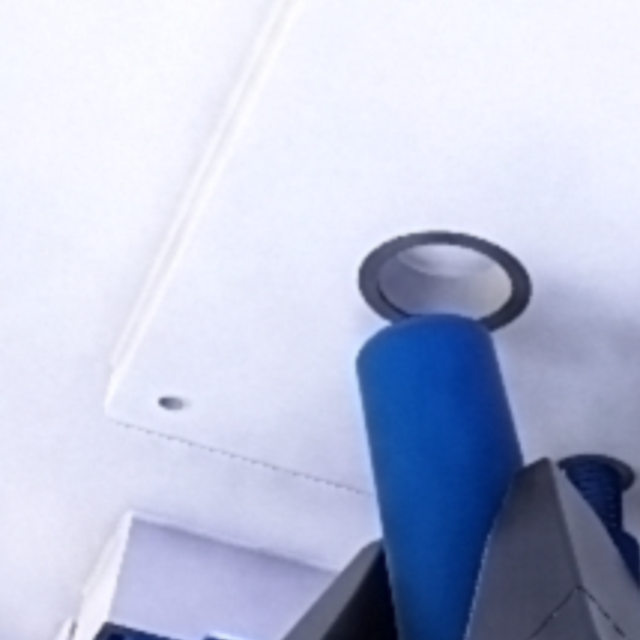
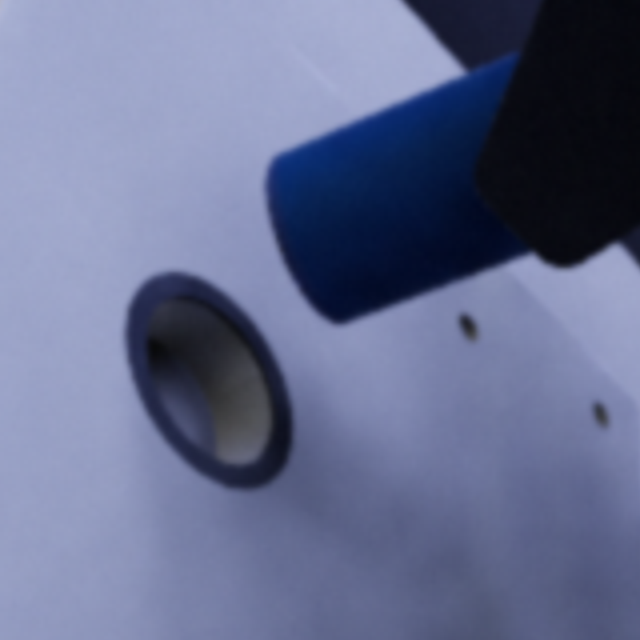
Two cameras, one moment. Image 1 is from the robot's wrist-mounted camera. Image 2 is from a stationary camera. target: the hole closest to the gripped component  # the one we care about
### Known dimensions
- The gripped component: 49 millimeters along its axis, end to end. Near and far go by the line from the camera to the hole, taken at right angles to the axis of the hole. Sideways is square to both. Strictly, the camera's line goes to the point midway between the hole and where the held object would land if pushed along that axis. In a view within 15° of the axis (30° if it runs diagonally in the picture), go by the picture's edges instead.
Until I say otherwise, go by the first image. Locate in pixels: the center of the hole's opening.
[444, 287]
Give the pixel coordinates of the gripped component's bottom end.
[424, 352]
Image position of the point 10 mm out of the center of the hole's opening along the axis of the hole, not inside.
[439, 354]
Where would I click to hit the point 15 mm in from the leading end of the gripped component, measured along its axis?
[448, 471]
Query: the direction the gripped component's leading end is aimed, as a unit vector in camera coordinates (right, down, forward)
[-0.15, -0.66, 0.74]
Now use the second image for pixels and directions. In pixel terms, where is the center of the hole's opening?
[213, 379]
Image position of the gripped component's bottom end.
[306, 241]
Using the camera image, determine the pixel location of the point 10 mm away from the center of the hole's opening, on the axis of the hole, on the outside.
[292, 336]
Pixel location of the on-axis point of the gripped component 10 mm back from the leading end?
[407, 201]
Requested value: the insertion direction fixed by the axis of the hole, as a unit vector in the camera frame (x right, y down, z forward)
[-0.76, 0.35, 0.55]
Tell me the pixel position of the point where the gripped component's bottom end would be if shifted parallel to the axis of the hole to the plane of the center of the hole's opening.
[192, 309]
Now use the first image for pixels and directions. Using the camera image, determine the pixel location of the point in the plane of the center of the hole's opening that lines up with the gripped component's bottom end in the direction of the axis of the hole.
[432, 251]
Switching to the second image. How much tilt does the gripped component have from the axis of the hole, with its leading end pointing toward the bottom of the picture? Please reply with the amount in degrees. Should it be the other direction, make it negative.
-8
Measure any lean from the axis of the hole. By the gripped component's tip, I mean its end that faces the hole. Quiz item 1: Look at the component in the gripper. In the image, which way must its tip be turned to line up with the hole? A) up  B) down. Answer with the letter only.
B
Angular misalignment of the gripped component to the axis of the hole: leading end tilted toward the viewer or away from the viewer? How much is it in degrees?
Toward, 12°
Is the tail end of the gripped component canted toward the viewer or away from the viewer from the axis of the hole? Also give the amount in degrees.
Away, 12°
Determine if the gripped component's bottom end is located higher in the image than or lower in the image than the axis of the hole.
Higher
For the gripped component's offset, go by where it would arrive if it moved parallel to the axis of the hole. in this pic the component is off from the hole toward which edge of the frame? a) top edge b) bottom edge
a
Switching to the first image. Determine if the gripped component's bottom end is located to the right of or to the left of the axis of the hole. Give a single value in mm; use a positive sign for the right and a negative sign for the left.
-1.8
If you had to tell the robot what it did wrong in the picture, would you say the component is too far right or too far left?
I'd say it's too far left.
